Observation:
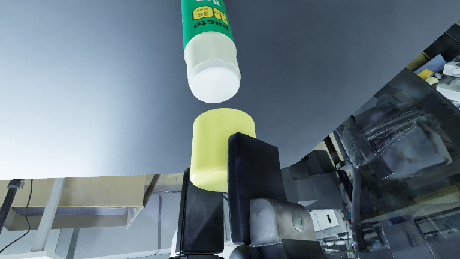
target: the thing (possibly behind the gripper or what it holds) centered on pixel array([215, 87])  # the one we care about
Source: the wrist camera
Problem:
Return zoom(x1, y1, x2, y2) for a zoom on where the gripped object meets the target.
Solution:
zoom(150, 40, 320, 210)
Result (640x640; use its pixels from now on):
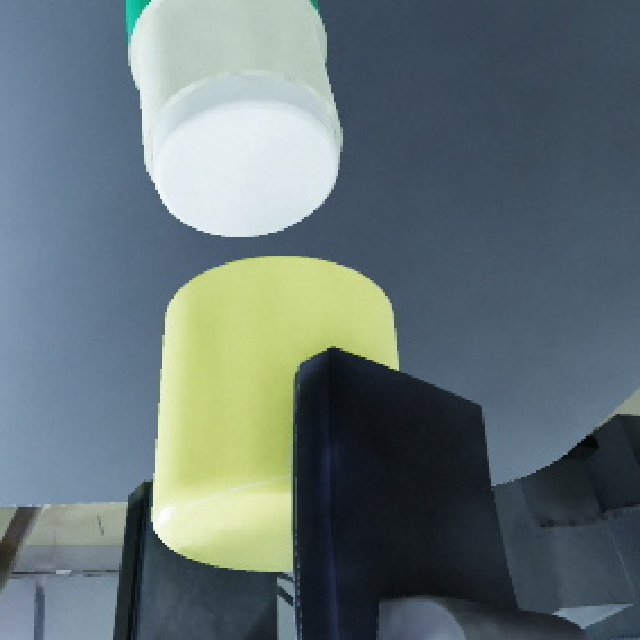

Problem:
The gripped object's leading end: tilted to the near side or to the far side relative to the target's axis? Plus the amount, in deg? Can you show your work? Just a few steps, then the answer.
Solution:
Leading end at (279,325)
20 mm back along its center line: (282,462)
If it were straight, that would be at (302,459)
The difference has a component of 0.8 px to the far side
At about 3.49 px/mm, that's 0.8 / 3.49 = 0.2 mm
Its tail end leans asin(0.2 / 20) = 1° that way, so its leading end points to the near side
So: near side, 1°

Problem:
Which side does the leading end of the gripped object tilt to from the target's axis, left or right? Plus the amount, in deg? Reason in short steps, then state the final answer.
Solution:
Leading end at (279,325)
20 mm back along its center line: (282,462)
If it were straight, that would be at (302,459)
The difference has a component of 19.9 px left
At about 8.17 px/mm, that's 19.9 / 8.17 = 2.4 mm
Its tail end leans asin(2.4 / 20) = 7° that way, so its leading end points right
So: right, 7°

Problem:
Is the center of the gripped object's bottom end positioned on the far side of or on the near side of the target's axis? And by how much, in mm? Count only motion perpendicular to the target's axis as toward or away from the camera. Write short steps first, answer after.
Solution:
Leading end at (279,325), target at (248,178)
Gap along the axis ≈ 15.7 mm
Pushed straight on, it lands at (265,238)
Its miss has a component of 62.3 px to the far side
Scale that way ≈ 4.92 px/mm
Offset = 62.3 / 4.92 = 12.7 mm
So: far side, 12.7 mm
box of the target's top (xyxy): [154, 103, 340, 240]
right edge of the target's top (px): (341,163)
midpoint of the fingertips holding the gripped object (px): (282,443)
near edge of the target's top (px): (236,103)
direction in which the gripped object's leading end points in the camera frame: [-0.03, -0.84, 0.54]
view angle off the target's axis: 45°
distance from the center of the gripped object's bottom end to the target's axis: 12.7 mm
